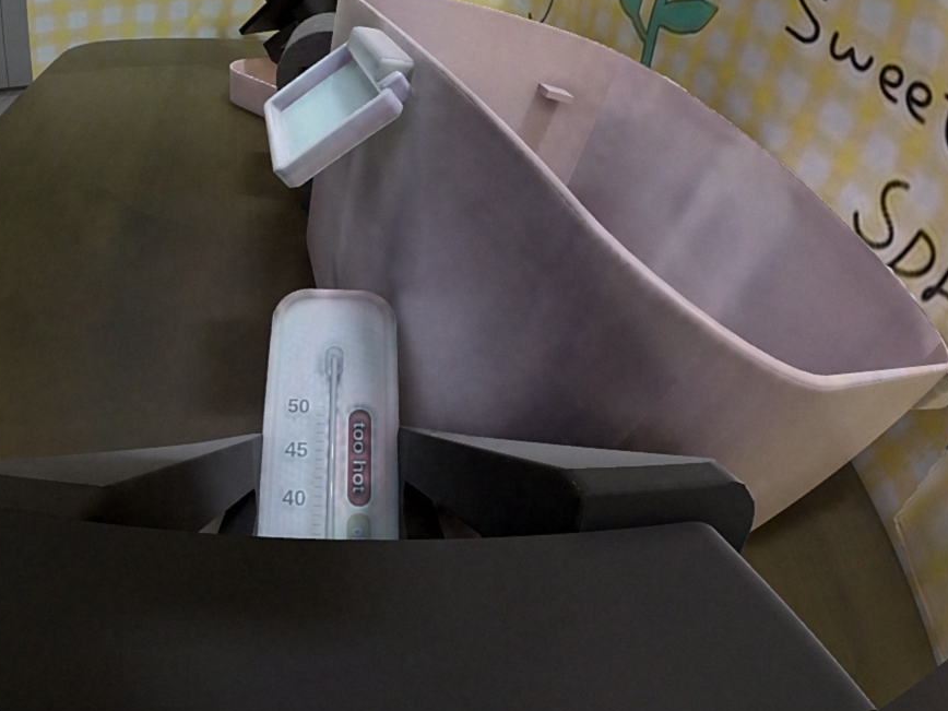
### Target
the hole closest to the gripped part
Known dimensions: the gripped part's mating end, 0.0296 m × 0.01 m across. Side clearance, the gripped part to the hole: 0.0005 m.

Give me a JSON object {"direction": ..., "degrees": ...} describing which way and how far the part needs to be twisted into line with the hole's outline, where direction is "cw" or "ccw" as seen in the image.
{"direction": "cw", "degrees": 7}
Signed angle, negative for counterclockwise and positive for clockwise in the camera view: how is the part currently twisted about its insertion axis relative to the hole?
-7°
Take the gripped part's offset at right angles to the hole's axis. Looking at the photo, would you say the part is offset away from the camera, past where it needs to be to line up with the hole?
Yes
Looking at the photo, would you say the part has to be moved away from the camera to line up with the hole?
No
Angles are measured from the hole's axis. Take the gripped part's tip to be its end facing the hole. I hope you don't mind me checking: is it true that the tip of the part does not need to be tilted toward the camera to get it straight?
Yes
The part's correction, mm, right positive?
-6 mm
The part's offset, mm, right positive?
6 mm
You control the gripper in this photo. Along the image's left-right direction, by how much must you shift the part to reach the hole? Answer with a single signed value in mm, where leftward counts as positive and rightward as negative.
+6 mm
